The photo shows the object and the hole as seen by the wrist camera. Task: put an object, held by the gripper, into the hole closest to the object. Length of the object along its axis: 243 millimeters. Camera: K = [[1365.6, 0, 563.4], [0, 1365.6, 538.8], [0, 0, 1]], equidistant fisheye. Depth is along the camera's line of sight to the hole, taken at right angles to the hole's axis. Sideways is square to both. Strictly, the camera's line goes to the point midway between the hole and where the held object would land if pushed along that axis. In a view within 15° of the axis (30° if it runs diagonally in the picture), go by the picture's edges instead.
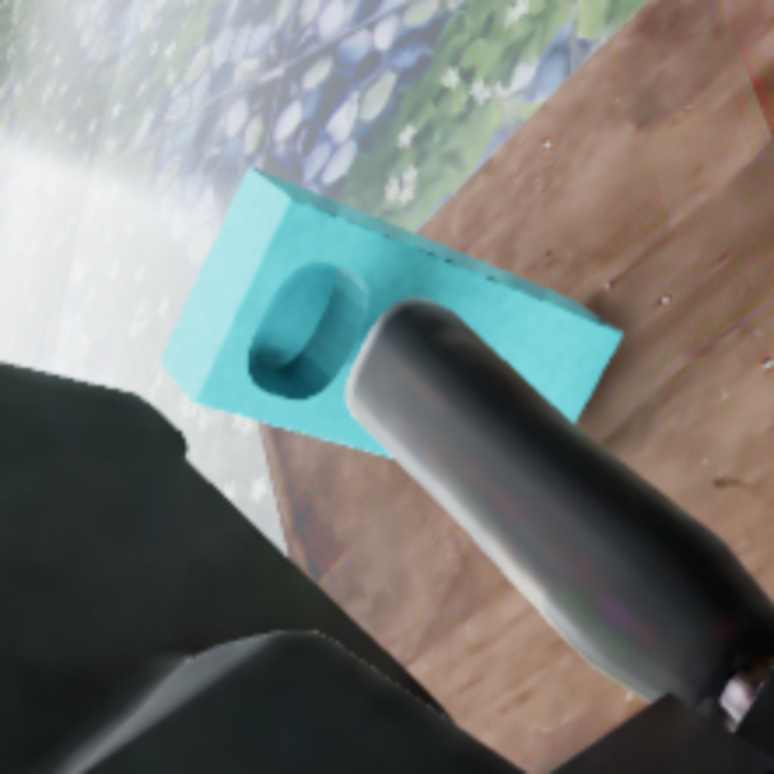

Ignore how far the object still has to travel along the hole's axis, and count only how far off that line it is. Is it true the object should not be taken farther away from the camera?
Yes
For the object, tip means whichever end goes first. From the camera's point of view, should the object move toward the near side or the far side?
Toward the near side.
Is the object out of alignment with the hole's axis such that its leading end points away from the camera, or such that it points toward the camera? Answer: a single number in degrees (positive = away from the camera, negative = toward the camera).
8.1
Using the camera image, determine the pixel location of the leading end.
x=402, y=362
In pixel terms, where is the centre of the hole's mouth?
x=308, y=332
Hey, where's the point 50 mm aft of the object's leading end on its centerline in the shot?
x=505, y=460
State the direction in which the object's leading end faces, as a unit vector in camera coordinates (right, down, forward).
[-0.46, -0.45, 0.77]
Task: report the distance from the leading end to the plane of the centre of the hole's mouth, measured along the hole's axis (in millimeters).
19.9 mm
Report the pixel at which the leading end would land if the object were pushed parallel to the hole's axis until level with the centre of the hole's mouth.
x=359, y=326
